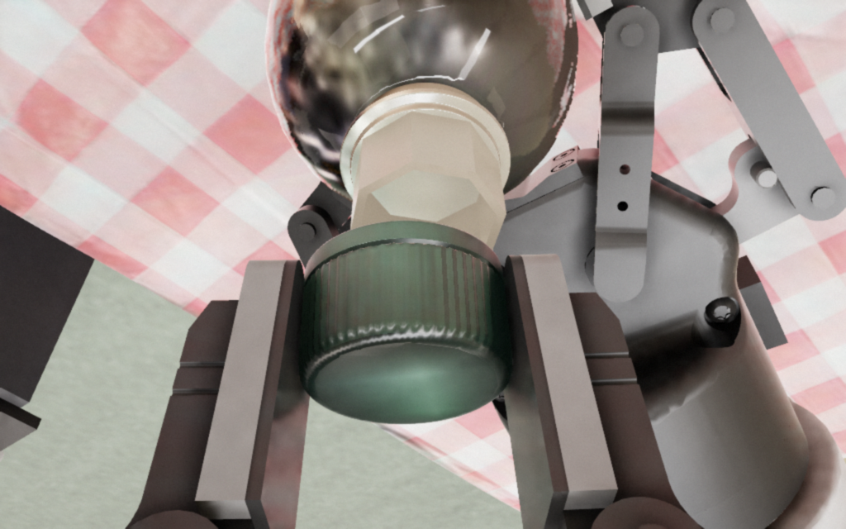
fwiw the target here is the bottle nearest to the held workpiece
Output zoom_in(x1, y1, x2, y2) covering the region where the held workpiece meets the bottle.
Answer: zoom_in(230, 60, 630, 460)
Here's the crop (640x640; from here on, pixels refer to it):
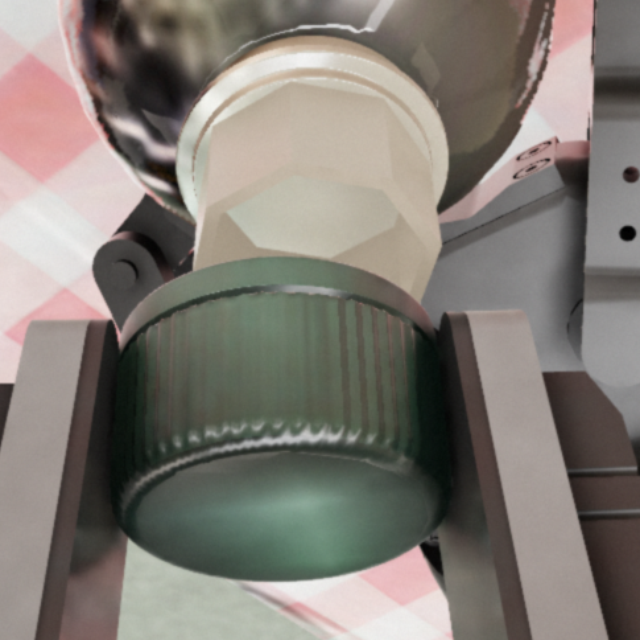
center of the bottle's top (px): (314, 263)
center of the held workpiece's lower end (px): (278, 352)
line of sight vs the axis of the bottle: 41 degrees
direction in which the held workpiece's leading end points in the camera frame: [-0.03, -0.82, 0.57]
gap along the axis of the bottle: 8.0 mm
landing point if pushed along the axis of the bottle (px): (278, 295)
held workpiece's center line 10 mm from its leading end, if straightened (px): (277, 432)
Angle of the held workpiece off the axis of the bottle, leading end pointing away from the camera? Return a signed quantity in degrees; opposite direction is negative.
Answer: -11
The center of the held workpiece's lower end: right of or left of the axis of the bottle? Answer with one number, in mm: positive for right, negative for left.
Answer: -3.6
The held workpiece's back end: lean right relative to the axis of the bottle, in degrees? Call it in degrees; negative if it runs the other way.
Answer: +1
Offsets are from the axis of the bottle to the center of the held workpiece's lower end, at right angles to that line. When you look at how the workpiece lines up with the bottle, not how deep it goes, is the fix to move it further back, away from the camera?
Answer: No
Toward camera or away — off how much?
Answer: 4.0 mm away from the camera.
